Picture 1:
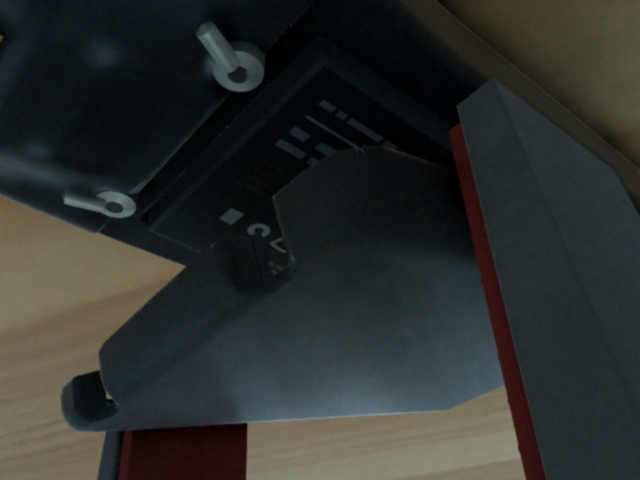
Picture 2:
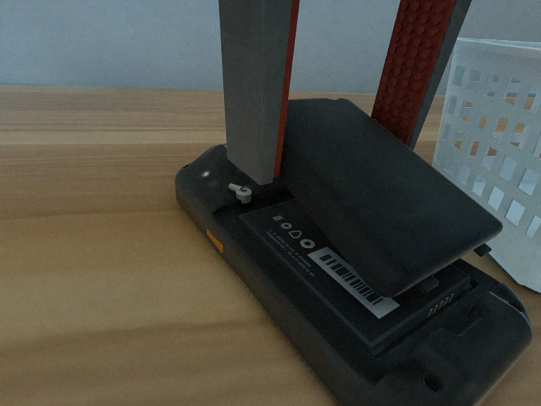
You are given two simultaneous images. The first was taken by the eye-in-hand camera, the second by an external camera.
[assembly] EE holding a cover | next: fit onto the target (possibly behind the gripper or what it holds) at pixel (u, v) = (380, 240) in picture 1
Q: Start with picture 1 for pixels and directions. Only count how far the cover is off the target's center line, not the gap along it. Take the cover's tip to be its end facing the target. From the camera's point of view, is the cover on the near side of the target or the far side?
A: The near side.
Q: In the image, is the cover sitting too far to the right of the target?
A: Yes
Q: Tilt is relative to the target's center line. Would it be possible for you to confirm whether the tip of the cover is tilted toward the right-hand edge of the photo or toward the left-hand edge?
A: It is tilted toward the left-hand edge.
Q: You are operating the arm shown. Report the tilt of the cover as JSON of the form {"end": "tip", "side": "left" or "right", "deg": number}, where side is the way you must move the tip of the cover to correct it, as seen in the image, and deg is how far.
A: {"end": "tip", "side": "right", "deg": 13}
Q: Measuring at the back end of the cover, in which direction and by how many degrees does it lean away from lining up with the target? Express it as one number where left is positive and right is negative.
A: -13°
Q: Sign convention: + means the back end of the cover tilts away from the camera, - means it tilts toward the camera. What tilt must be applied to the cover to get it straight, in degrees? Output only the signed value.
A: -11
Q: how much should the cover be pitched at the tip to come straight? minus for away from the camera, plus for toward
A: -11°
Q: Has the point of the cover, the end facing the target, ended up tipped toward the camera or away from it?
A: Toward the camera
